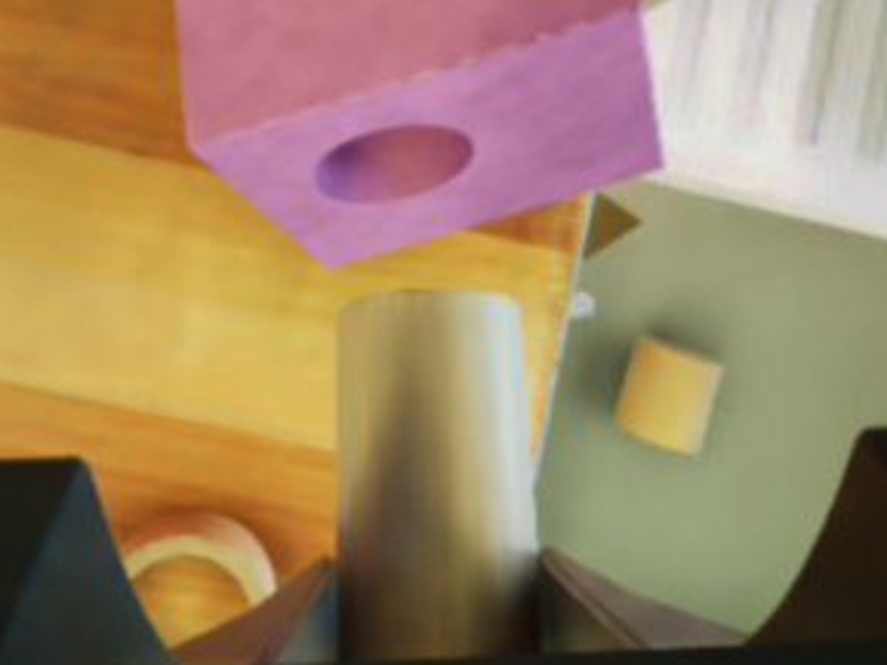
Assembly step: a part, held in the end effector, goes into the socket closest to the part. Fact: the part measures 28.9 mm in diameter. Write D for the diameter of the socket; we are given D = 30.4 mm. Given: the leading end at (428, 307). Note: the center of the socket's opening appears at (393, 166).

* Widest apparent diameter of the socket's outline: 164 px
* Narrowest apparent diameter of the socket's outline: 72 px
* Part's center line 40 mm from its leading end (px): (438, 593)
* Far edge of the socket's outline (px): (400, 199)
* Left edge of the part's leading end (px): (337, 311)
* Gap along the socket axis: 0.0312 m
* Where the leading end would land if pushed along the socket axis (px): (392, 136)
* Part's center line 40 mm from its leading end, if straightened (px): (485, 586)
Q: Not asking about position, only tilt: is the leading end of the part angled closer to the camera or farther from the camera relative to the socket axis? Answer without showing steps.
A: Closer
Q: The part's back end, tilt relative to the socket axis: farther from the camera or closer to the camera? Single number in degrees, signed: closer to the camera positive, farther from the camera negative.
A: -6
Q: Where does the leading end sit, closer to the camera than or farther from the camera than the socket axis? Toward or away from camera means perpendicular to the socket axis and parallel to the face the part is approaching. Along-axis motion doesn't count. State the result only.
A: Closer
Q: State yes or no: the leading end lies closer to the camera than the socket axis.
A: Yes
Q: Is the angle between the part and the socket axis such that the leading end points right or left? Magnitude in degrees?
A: Right, 10°
